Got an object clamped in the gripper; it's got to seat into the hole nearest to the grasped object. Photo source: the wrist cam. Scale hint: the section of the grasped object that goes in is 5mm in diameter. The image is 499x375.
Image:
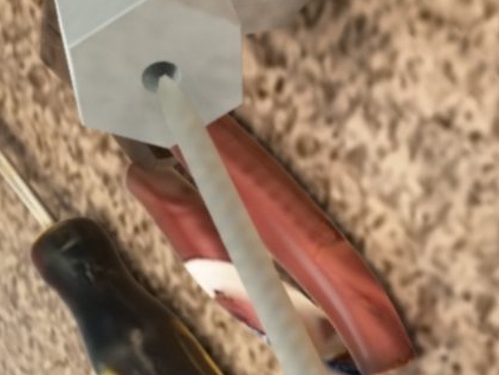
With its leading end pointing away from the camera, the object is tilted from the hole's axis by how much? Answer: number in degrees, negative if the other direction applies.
-4

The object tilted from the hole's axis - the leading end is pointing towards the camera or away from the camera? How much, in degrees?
towards, 4°

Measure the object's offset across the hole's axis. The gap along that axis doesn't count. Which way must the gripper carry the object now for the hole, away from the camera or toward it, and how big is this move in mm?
Away from the camera, 3.6 mm.

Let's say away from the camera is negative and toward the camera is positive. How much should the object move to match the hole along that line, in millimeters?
-3.6 mm

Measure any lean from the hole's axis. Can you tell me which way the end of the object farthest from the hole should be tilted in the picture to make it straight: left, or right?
Left
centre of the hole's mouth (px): (161, 77)
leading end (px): (163, 77)
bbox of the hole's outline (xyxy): [141, 61, 181, 93]
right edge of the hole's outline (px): (181, 72)
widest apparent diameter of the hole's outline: 40 px
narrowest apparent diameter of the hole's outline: 31 px
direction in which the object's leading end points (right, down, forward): [-0.44, -0.73, 0.53]
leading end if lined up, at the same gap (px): (167, 95)
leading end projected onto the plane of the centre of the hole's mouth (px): (158, 60)
